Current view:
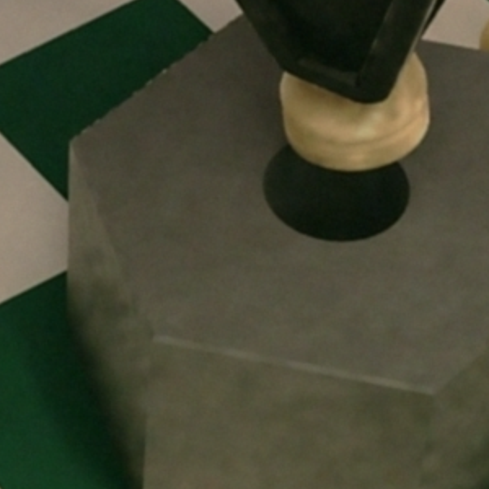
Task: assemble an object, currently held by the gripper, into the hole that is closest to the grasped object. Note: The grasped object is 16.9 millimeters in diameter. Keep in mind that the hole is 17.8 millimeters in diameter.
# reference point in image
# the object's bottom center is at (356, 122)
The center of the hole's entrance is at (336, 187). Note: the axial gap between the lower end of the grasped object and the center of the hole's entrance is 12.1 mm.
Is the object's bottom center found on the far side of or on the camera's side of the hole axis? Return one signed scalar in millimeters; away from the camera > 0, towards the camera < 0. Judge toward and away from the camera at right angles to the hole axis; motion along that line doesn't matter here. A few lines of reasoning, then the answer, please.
Bottom at (356, 122), hole at (336, 187)
Gap along the axis ≈ 12.1 mm
Pushed straight in, it lands at (348, 193)
Its miss has a component of 4.8 px towards the camera
Scale that way ≈ 6.03 px/mm
Offset = 4.8 / 6.03 = 0.8 mm
=> -0.8
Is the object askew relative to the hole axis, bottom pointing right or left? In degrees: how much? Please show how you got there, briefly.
Bottom at (356, 122)
10 mm back along its center line: (350, 58)
If it were straight, that would be at (364, 61)
The difference has a component of 14.3 px left
At about 8.71 px/mm, that's 14.3 / 8.71 = 1.6 mm
Its top leans asin(1.6 / 10) = 9° that way, so its bottom points right
=> Right, 9°
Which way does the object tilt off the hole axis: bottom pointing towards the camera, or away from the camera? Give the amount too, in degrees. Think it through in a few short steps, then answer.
If it were straight, the object would be seen about 45° from end-on
It's seen about 47° from end-on
Its top leans 47 - 45 = 2° away from the camera, so its bottom points towards the camera
=> Towards, 2°
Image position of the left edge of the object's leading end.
(285, 122)
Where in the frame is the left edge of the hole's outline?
(262, 178)
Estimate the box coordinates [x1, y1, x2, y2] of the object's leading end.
[285, 74, 428, 172]
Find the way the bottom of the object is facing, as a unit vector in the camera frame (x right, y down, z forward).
[0.11, 0.68, 0.72]
